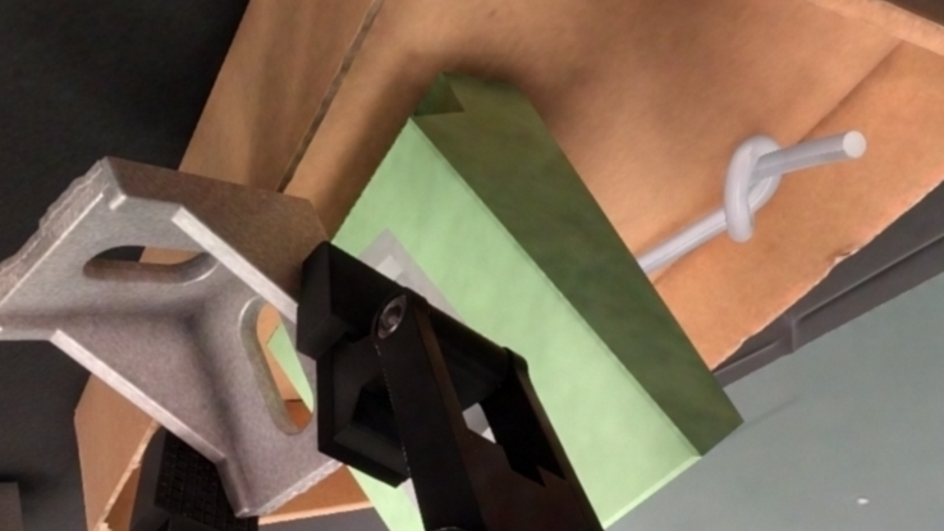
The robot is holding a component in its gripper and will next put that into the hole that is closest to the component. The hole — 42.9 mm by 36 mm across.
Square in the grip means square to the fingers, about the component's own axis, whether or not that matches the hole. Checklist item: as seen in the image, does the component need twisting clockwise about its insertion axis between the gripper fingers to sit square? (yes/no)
No
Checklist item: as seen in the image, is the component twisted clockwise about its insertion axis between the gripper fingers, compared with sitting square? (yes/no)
Yes
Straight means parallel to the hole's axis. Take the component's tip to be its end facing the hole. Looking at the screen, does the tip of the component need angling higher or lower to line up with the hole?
Higher
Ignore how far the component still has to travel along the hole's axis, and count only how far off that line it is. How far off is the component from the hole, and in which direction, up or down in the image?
11 mm up
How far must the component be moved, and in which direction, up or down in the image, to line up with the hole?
11 mm down
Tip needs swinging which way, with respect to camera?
Toward the camera.
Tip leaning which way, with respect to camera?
Away from the camera.
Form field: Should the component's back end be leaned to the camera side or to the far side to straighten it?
The back end should be leaned 12° to the far side.
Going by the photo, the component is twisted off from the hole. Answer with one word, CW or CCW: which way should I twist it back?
CCW
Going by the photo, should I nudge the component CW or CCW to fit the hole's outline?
Nudge it 8° CCW.
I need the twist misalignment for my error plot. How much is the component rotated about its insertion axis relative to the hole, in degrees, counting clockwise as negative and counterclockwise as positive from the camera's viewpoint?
-8°
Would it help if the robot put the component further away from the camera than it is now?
Yes
